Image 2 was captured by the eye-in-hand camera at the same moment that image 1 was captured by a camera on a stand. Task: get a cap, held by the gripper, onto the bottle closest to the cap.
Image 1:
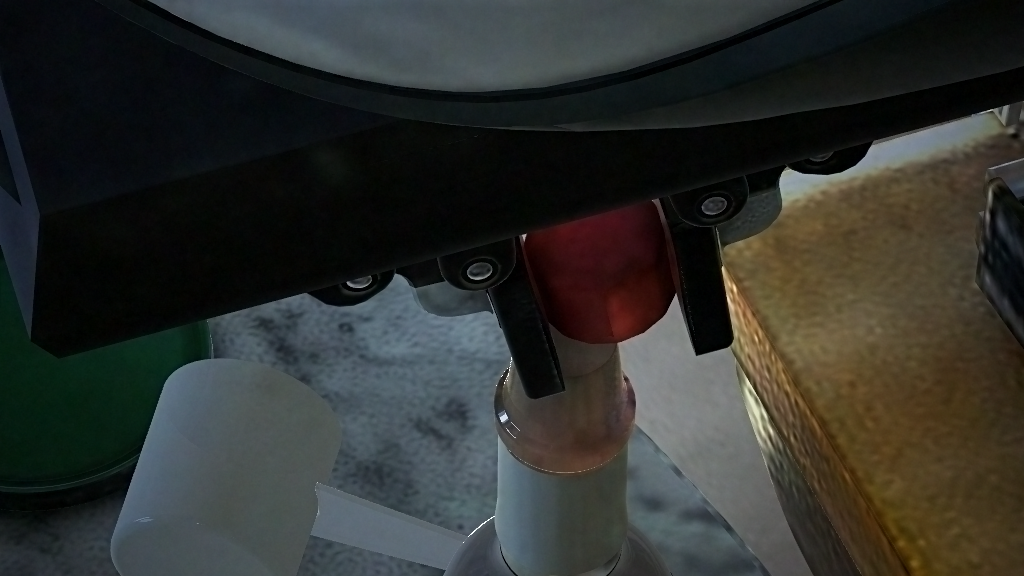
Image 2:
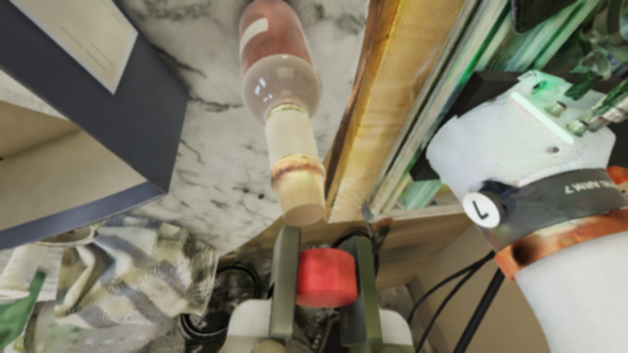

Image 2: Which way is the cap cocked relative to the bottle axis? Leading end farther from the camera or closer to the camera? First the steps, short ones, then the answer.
If it were straight, the cap would be seen about 71° from end-on
It's seen about 69° from end-on
Its tail end leans 71 - 69 = 2° closer to the camera, so its leading end points farther from the camera
=> farther
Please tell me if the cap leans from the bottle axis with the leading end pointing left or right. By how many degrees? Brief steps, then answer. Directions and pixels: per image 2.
Leading end at x=323, y=260
10 mm back along its center line: x=323, y=287
If it were straight, that would be at x=328, y=286
The difference has a component of 5.2 px left
At about 2.68 px/mm, that's 5.2 / 2.68 = 1.9 mm
Its tail end leans asin(1.9 / 10) = 11° that way, so its leading end points right
=> right, 11°
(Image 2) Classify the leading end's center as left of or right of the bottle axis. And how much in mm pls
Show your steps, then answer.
Leading end at x=323, y=260, bottle at x=304, y=215
Gap along the axis ≈ 18.0 mm
Pushed straight on, it lands at x=314, y=220
Its miss has a component of 8.6 px right
Scale that way ≈ 2.33 px/mm
Offset = 8.6 / 2.33 = 3.7 mm
=> right, 3.7 mm
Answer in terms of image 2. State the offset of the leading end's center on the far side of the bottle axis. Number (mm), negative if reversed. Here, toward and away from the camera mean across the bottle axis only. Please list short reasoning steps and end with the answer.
Image 2: leading end at x=323, y=260, bottle at x=304, y=215
Image 1: leading end at x=607, y=285, bottle at x=566, y=337
Let g be the gap along the axis, d the offset away from image 2's camera, and s the offset to the right in image 2
s ≈ 3.7 mm
In image 2 it looks 18.8 mm out along the axis: 0.88 g + 0.48 d - 0.01 s = 18.8
In image 1 it looks 9.1 mm out along the axis: 0.64 g - 0.63 d + 0.44 s = 9.1
Solving: g = 17.9 mm, d = 6.4 mm
=> +6.4
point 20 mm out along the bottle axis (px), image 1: x=569, y=263
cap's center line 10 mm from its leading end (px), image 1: x=598, y=250
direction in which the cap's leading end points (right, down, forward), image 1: [0.18, 0.59, 0.79]
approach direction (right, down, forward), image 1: [-0.01, 0.65, 0.76]
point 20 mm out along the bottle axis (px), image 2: x=313, y=262
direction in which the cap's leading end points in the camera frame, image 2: [0.01, -0.77, 0.63]
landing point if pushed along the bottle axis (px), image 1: x=603, y=352
